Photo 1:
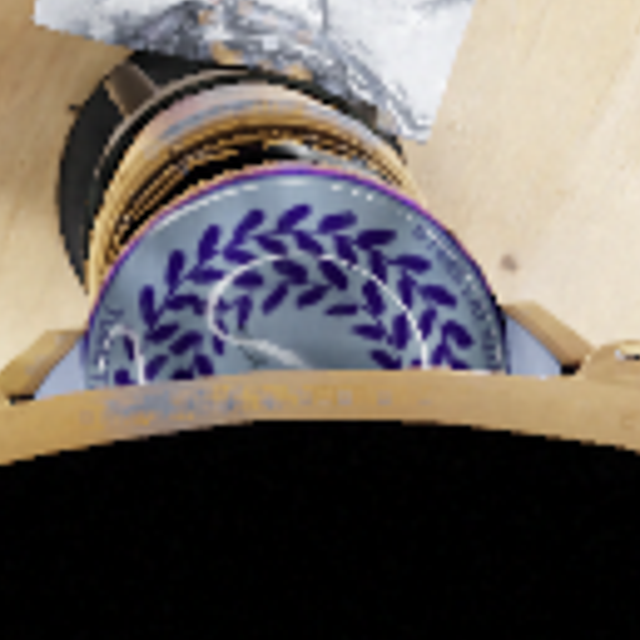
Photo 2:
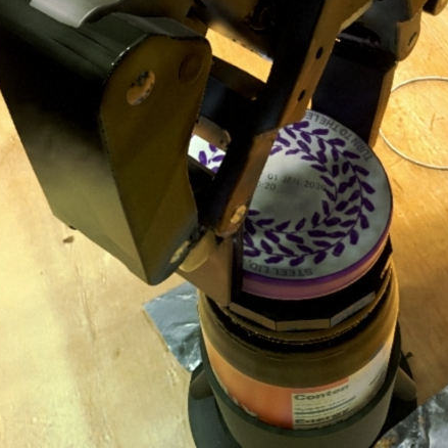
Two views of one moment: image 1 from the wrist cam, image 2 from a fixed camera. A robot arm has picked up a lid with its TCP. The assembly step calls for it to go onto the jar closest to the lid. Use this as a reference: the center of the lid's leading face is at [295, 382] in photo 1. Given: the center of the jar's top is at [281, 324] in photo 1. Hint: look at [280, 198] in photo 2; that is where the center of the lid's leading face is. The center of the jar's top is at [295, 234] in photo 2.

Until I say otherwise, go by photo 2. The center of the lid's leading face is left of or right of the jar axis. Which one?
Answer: left
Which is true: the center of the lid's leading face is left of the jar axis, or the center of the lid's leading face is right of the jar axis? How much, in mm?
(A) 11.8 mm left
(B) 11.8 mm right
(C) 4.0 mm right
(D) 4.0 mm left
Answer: D
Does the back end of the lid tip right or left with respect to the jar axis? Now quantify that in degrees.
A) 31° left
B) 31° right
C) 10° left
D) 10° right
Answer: D
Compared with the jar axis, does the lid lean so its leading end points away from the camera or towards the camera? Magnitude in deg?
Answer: away, 2°
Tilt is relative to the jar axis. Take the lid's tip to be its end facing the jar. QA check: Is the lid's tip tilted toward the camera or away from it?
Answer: The tip is tilted 2° away from the camera.
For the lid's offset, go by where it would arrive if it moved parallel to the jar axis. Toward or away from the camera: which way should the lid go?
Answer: Toward the camera
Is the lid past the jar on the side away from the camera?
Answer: Yes
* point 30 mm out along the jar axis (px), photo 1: [301, 385]
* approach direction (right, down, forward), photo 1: [-0.16, -0.30, 0.94]
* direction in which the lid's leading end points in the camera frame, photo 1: [-0.07, -0.16, 0.98]
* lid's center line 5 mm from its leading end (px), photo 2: [282, 189]
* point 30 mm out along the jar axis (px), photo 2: [293, 174]
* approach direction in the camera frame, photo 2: [0.06, 0.66, 0.75]
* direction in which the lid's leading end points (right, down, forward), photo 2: [-0.11, 0.63, 0.77]
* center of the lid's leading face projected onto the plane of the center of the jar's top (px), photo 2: [282, 228]
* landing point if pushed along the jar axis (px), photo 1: [285, 351]
